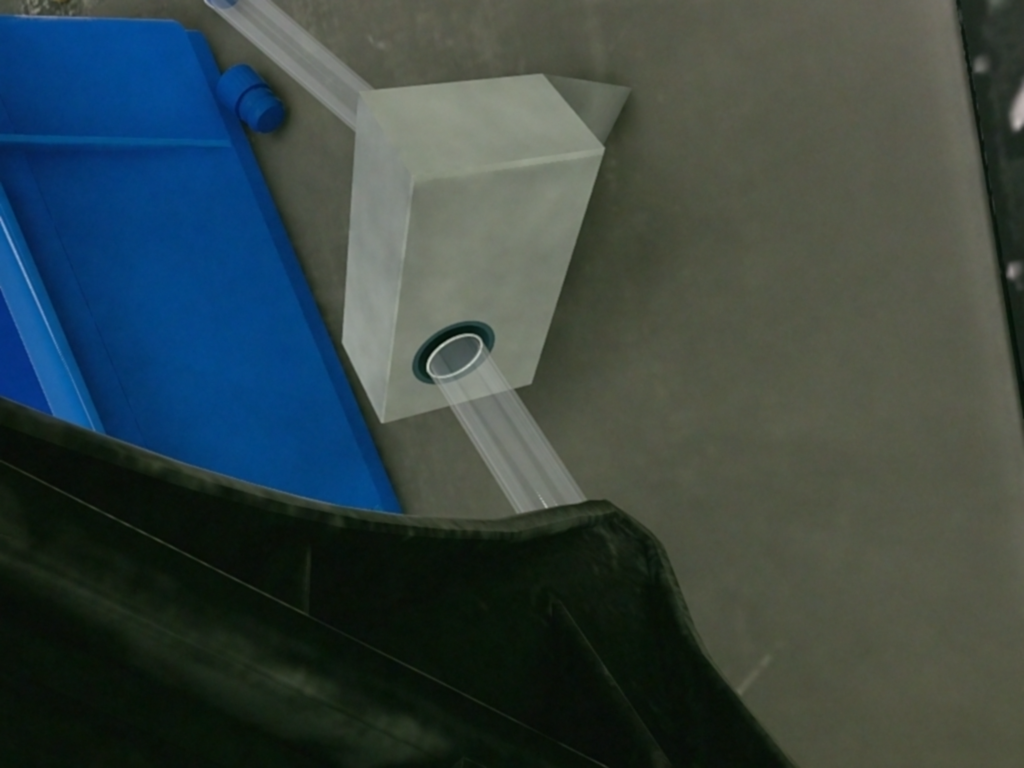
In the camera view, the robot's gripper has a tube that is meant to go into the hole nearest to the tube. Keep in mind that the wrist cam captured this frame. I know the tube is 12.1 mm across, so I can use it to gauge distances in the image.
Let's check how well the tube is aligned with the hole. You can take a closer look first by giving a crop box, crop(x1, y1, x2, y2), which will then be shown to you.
crop(350, 290, 640, 580)
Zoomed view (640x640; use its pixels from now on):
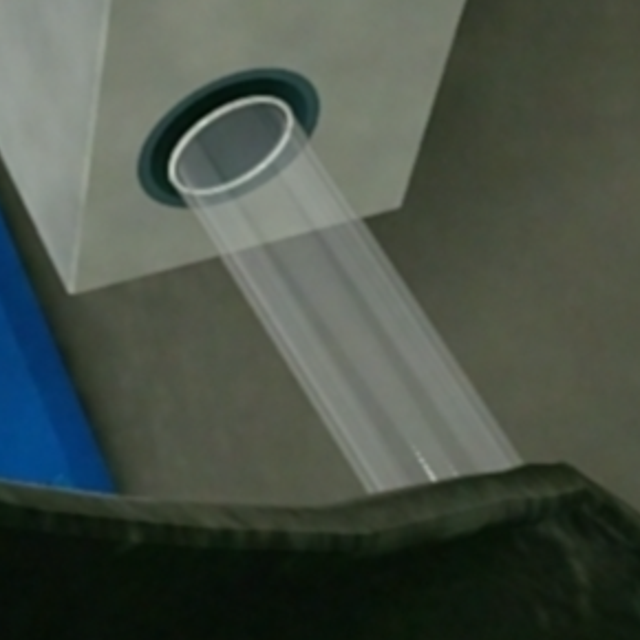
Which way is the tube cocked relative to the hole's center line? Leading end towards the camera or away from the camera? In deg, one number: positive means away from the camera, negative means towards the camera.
-3
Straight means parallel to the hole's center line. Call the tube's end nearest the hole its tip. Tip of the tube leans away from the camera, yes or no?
No
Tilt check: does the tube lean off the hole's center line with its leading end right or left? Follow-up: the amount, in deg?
Left, 2°
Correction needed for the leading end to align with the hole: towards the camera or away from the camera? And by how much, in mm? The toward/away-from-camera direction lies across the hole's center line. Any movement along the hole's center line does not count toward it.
Away, 0.4 mm
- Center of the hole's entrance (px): (229, 140)
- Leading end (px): (230, 145)
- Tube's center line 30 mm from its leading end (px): (402, 411)
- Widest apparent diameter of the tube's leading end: 137 px
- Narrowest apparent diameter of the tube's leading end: 72 px
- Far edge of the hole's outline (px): (253, 181)
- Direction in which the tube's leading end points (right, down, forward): [-0.49, -0.73, 0.47]
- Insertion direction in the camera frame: [-0.44, -0.73, 0.52]
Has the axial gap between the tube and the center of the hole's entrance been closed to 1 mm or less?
Yes
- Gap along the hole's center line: 0.8 mm
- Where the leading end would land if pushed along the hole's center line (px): (227, 138)
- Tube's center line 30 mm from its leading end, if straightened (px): (383, 411)
